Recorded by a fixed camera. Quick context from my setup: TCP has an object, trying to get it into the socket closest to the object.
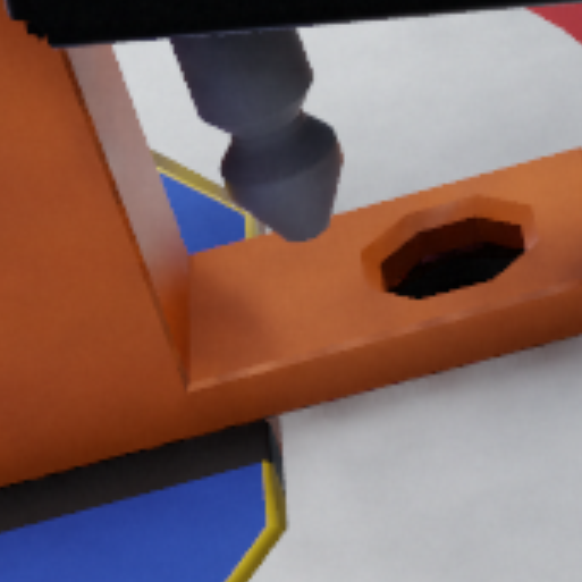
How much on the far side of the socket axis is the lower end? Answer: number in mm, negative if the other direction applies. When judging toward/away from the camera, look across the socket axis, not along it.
-4.7
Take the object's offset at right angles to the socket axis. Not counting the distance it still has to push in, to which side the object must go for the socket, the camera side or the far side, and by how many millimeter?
To the far side, 4.7 mm.
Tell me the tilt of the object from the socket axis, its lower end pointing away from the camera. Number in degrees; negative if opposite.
0
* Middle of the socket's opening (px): [449, 247]
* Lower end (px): [307, 233]
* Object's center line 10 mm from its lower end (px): [243, 61]
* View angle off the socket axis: 62°
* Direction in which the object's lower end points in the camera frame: [0.36, 0.85, 0.39]
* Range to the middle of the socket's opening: 16.4 cm
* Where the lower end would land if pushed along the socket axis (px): [341, 329]
